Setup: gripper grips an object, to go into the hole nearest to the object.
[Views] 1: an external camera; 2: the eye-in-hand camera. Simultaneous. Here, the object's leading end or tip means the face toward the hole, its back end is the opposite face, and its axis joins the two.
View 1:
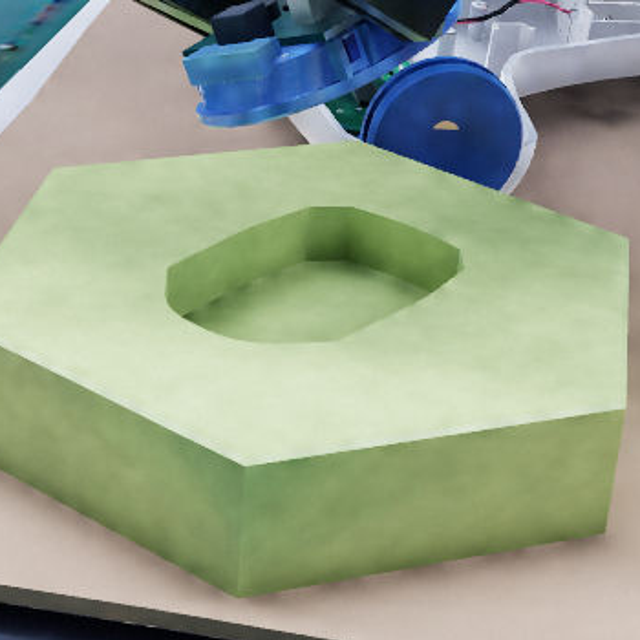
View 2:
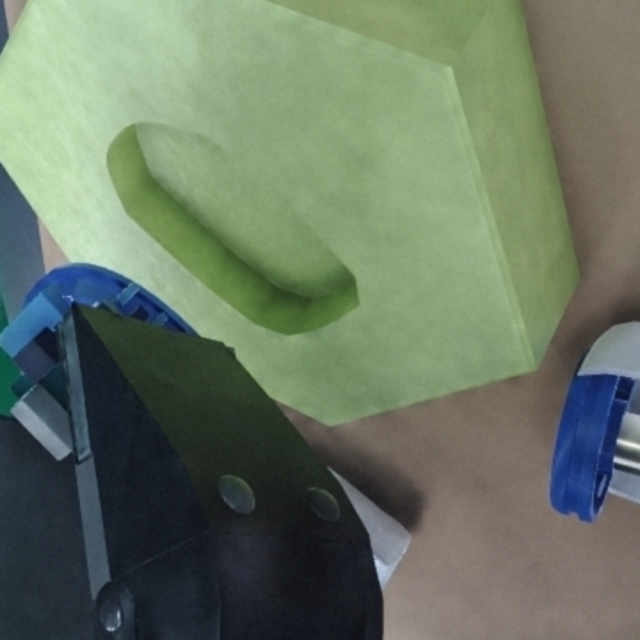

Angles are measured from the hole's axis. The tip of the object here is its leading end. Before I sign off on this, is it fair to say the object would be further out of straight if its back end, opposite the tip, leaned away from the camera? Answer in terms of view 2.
No

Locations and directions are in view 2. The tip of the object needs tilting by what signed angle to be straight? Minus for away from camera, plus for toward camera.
+23°

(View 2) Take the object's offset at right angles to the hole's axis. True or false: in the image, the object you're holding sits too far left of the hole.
False
